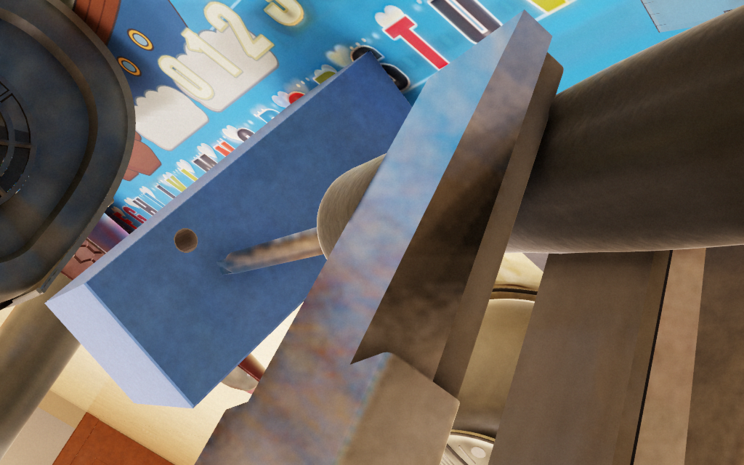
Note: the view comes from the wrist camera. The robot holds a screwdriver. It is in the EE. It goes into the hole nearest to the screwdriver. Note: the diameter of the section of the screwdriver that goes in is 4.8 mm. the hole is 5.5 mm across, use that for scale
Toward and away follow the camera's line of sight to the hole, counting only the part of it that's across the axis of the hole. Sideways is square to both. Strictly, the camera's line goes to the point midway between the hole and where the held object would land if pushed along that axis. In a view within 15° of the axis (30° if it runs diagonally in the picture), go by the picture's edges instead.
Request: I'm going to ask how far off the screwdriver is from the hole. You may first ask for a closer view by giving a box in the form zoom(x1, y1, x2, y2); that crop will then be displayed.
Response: zoom(140, 200, 290, 350)
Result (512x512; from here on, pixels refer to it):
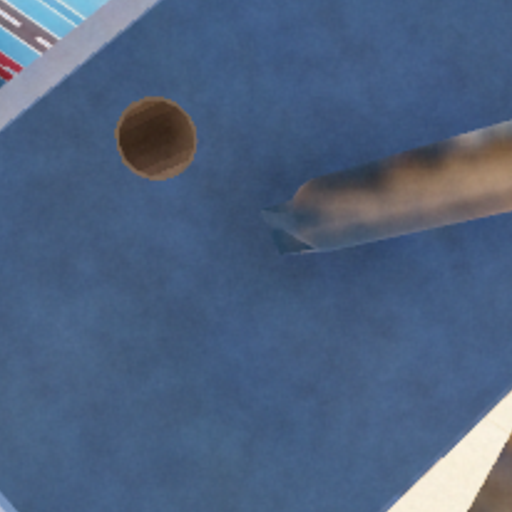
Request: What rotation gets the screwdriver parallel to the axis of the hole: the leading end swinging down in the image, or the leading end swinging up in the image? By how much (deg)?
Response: 1° down
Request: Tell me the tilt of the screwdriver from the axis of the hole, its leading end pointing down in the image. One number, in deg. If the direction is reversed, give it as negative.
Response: -1
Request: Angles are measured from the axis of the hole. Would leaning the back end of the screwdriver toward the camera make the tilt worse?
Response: Yes
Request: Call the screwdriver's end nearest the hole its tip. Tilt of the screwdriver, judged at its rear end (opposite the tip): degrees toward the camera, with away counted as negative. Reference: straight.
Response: 2°
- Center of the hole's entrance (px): (156, 138)
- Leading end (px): (275, 226)
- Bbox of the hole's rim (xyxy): [119, 100, 193, 176]
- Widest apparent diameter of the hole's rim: 78 px
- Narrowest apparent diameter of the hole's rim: 73 px
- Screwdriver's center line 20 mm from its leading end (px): (376, 201)
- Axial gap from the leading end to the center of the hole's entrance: 16 mm
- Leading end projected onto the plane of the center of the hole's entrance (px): (198, 252)
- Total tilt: 3°
